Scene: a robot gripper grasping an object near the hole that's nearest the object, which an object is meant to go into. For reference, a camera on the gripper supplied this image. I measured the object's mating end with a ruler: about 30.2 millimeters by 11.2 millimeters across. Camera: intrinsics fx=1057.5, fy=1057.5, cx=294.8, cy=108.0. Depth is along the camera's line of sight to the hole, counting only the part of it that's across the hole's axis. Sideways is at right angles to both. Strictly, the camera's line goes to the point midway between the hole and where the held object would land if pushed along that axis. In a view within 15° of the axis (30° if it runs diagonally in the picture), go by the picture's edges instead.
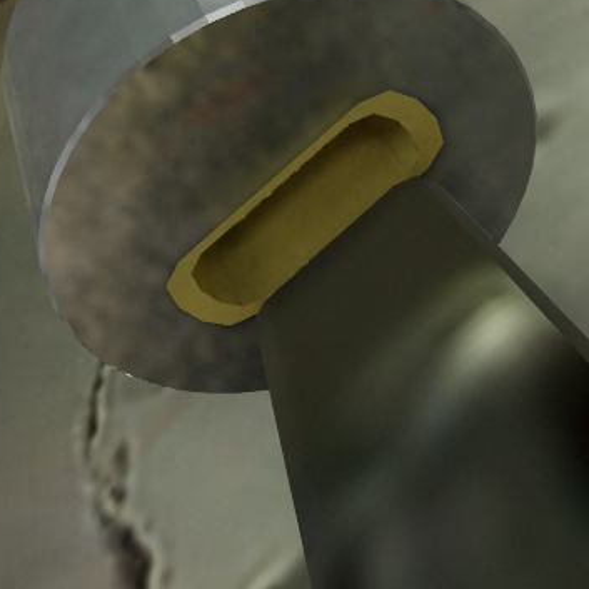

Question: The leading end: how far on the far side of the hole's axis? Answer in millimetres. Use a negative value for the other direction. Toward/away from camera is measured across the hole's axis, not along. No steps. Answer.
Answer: 3.6
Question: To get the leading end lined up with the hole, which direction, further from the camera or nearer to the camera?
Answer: Nearer
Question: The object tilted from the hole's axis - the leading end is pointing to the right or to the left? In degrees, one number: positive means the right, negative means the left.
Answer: 0.9
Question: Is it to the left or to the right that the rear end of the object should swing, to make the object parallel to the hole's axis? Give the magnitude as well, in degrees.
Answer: Right, 0.9°
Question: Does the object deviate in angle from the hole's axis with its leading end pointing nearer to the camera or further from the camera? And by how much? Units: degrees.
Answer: Further, 8.9°
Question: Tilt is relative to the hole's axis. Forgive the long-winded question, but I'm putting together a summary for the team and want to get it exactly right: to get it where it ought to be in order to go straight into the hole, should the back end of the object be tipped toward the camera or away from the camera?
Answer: Away
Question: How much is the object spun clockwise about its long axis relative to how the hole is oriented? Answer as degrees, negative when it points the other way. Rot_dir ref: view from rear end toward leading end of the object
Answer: 0.0
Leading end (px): (355, 267)
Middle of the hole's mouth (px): (305, 214)
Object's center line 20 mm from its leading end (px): (415, 382)
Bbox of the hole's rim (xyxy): [190, 114, 419, 306]
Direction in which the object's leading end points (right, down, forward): [-0.26, -0.45, 0.85]
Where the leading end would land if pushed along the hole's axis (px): (331, 223)
